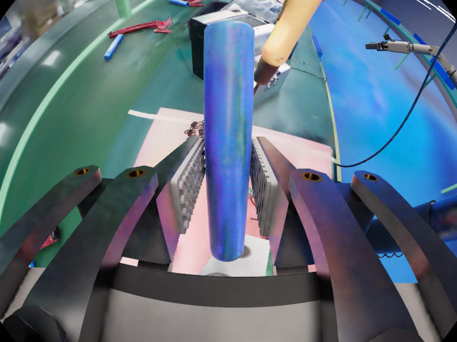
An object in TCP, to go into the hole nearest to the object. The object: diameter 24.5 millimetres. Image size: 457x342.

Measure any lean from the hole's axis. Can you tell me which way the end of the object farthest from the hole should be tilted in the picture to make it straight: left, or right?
Right
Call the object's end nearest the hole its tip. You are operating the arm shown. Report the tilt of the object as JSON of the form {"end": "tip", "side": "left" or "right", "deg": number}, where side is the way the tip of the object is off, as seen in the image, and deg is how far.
{"end": "tip", "side": "right", "deg": 8}
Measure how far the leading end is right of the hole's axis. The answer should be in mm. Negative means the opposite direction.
-0.9
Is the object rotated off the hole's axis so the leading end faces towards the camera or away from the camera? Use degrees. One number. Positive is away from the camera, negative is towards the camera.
+15
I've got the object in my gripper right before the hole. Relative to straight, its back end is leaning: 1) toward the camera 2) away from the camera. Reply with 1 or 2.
1
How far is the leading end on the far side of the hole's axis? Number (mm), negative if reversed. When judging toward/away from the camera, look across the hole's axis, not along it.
+3.3
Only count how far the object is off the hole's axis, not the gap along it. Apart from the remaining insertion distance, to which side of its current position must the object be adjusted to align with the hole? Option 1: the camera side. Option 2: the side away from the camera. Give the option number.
1
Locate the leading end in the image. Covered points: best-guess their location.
(226, 250)
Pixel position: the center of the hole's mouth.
(220, 284)
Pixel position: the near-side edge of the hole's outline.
(217, 295)
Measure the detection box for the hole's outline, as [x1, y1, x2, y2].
[203, 274, 235, 296]
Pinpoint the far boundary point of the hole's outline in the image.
(222, 274)
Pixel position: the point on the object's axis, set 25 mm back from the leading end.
(227, 225)
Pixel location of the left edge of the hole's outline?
(204, 281)
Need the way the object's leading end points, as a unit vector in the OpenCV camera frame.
[-0.01, 0.92, 0.40]
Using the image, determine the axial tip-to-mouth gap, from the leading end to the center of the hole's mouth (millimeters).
33.7
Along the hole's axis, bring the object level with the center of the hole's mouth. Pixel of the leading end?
(219, 282)
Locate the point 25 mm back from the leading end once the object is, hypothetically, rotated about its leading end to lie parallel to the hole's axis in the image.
(233, 221)
